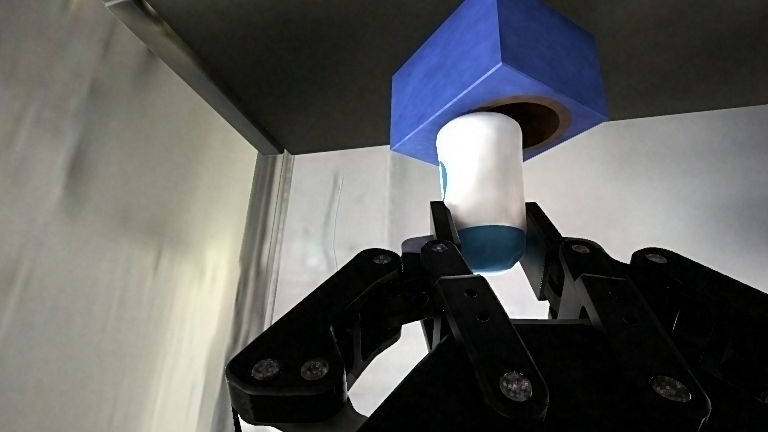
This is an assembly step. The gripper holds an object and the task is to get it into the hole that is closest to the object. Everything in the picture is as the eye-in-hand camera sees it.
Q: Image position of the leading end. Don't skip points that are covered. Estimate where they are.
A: (477, 132)
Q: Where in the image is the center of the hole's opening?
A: (512, 129)
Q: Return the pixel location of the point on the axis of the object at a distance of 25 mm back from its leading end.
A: (482, 187)
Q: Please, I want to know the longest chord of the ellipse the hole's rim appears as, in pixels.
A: 93
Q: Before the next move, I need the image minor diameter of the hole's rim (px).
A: 47
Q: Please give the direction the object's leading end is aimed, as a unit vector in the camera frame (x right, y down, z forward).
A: [0.01, -0.94, 0.35]
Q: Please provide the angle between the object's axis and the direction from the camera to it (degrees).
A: 59
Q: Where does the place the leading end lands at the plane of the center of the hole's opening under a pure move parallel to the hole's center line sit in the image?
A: (477, 128)
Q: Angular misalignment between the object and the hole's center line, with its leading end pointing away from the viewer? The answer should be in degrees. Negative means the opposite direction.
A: -1
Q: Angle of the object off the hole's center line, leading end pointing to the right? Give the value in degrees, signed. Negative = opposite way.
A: -1
